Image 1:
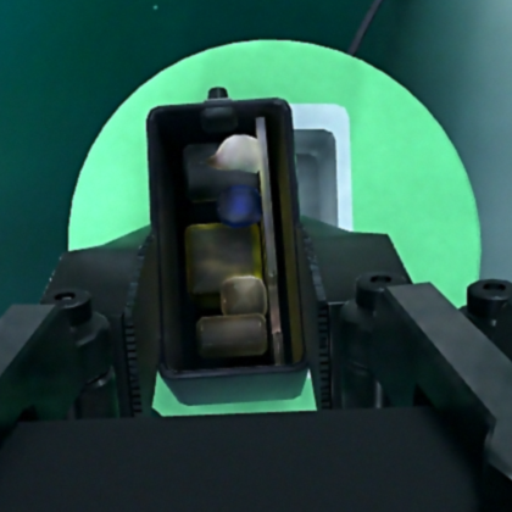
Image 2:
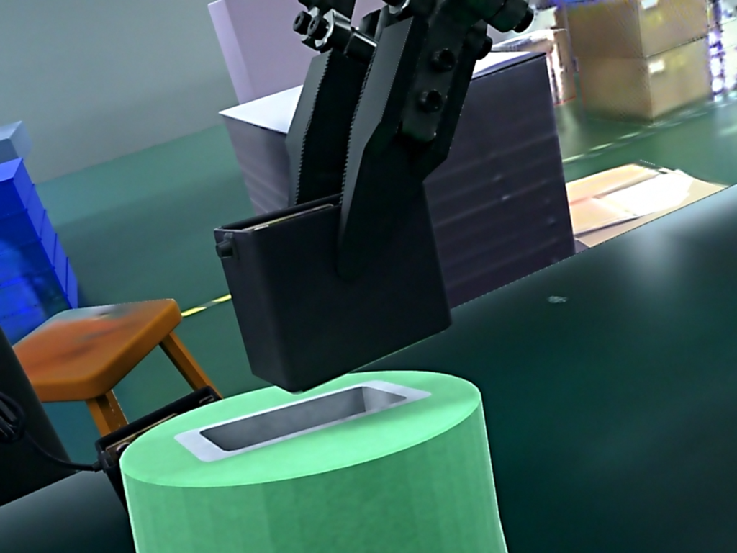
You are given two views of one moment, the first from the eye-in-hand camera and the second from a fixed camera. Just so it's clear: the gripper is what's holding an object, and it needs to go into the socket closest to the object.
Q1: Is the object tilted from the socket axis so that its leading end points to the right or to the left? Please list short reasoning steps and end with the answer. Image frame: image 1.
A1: Leading end at [233, 285]
30 mm back along its center line: [228, 247]
If it were straight, that would be at [245, 268]
The difference has a component of 17.7 px to the left
At about 5.5 px/mm, that's 17.7 / 5.5 = 3.2 mm
Its back end leans asin(3.2 / 30) = 6° that way, so its leading end points to the right
=> right

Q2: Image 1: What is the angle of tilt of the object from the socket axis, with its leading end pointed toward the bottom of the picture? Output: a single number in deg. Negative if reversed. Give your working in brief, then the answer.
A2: Leading end at [233, 285]
30 mm back along its center line: [228, 247]
If it were straight, that would be at [245, 268]
The difference has a component of 20.7 px toward the top of the picture
At about 5.47 px/mm, that's 20.7 / 5.47 = 3.8 mm
Its back end leans asin(3.8 / 30) = 7° that way, so its leading end points toward the bottom of the picture
=> 7

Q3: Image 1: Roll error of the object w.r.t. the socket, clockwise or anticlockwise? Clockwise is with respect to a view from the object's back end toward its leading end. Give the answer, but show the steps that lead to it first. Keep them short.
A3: Across its leading end, its midline runs from [171, 289] to [294, 281]
Matched to the socket, that would run from [171, 287] to [295, 284]
So it's rolled about 3° anticlockwise
=> anticlockwise

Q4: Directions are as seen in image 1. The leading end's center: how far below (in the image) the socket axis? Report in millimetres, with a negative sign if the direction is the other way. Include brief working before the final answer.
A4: Leading end at [233, 285], socket at [278, 238]
Gap along the axis ≈ 15.4 mm
Pushed straight in, it lands at [227, 292]
Its miss has a component of 54.9 px toward the bottom of the picture
Scale that way ≈ 4.35 px/mm
Offset = 54.9 / 4.35 = 12.6 mm
=> 12.6
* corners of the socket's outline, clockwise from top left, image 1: [215, 128], [335, 129], [342, 350], [218, 351]
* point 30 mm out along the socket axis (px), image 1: [296, 215]
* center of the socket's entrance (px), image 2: [303, 414]
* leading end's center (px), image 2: [354, 352]
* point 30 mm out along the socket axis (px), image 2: [285, 305]
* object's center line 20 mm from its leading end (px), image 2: [337, 280]
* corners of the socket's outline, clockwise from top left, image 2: [196, 431], [362, 385], [411, 398], [227, 453]
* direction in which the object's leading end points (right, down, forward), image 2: [0.22, 0.95, 0.22]
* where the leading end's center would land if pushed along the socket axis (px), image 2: [363, 409]
